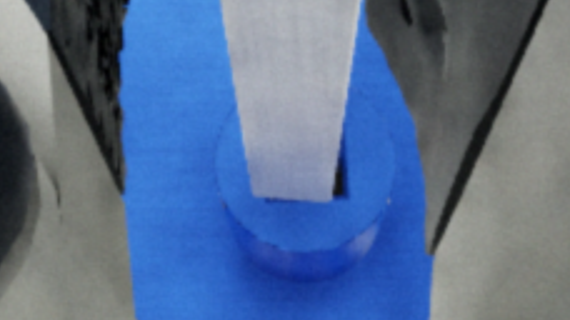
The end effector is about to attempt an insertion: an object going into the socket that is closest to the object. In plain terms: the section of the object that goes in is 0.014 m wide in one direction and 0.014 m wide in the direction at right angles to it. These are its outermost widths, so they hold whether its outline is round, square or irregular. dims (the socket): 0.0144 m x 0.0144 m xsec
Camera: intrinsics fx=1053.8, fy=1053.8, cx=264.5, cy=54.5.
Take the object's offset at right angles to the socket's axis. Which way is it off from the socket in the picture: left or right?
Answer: Left
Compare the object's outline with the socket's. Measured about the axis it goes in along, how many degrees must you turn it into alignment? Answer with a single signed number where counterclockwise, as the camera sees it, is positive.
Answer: +7 degrees
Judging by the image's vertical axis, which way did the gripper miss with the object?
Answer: Down
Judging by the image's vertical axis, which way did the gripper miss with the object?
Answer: Down
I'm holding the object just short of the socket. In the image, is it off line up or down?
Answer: down
